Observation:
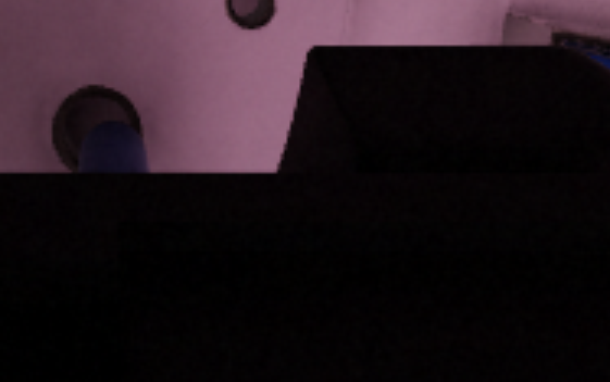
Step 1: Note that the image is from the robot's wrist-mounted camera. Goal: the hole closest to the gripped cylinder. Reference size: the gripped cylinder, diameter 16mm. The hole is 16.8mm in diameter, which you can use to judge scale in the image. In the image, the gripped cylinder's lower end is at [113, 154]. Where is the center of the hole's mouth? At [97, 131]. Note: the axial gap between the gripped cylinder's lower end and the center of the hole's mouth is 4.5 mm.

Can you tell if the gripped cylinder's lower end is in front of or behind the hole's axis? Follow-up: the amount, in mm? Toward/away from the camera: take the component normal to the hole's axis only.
Behind, 4 mm
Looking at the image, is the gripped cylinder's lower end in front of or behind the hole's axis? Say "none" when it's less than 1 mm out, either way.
Behind
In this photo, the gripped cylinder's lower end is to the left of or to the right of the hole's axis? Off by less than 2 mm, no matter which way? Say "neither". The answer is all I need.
Right
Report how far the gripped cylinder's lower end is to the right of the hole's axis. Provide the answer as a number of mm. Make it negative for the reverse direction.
+4
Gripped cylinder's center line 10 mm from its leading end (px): [113, 170]
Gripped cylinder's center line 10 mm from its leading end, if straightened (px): [114, 169]
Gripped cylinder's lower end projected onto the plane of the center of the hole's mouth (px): [112, 148]
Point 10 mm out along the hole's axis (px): [97, 145]
